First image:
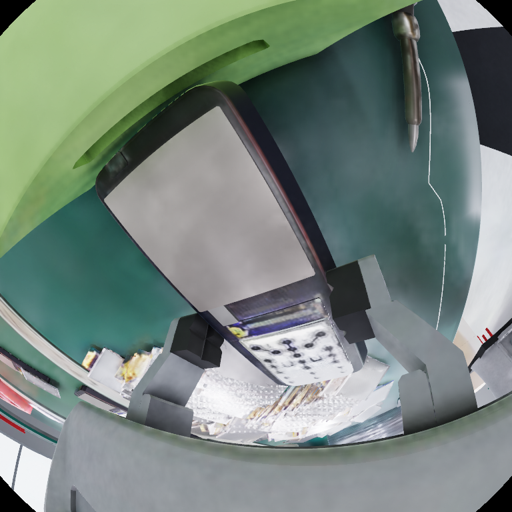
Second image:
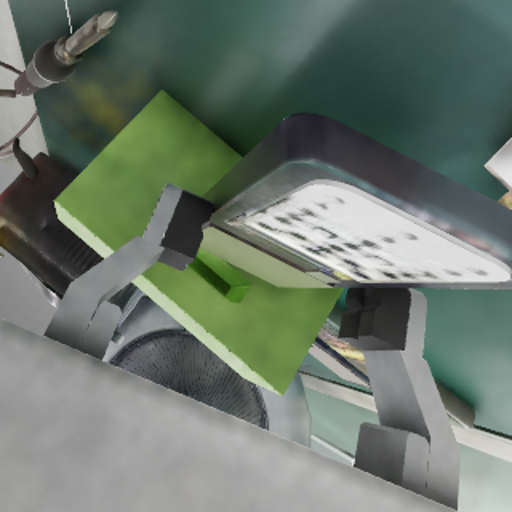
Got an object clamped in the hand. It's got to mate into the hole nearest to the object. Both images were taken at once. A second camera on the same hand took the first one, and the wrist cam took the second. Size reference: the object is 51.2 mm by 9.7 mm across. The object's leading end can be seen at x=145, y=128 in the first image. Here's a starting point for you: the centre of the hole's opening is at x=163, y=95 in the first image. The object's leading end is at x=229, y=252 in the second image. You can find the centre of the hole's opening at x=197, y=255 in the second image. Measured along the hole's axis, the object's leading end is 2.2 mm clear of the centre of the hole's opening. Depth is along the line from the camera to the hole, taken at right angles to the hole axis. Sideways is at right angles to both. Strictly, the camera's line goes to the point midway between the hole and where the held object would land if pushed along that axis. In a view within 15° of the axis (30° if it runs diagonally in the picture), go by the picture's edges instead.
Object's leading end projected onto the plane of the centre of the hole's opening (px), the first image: x=141, y=122
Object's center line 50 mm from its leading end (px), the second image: x=268, y=241
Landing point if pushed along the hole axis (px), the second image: x=227, y=252

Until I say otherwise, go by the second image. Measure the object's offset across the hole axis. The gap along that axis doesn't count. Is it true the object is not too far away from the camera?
No

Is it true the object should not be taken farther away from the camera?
Yes
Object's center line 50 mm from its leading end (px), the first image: x=244, y=268

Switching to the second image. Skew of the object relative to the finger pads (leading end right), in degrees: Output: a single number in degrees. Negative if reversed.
-1.6

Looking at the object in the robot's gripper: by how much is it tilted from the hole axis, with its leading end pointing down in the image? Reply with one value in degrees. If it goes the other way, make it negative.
-0.3
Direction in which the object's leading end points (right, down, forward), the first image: [-0.50, -0.73, -0.47]
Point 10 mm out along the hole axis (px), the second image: x=203, y=253
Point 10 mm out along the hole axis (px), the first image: x=186, y=132

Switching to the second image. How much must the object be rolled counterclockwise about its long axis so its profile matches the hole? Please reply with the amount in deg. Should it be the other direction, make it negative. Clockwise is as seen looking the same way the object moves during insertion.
-13.7

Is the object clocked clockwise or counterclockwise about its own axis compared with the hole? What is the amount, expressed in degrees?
Counterclockwise, 13.7°

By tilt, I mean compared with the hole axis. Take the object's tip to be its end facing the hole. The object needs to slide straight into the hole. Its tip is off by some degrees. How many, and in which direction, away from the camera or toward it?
3.9 degrees, away from the camera.

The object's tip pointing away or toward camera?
away

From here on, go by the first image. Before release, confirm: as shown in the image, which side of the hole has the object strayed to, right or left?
Left

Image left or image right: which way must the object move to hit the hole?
Image right

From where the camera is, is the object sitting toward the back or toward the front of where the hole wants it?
back

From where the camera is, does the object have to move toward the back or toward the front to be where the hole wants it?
front
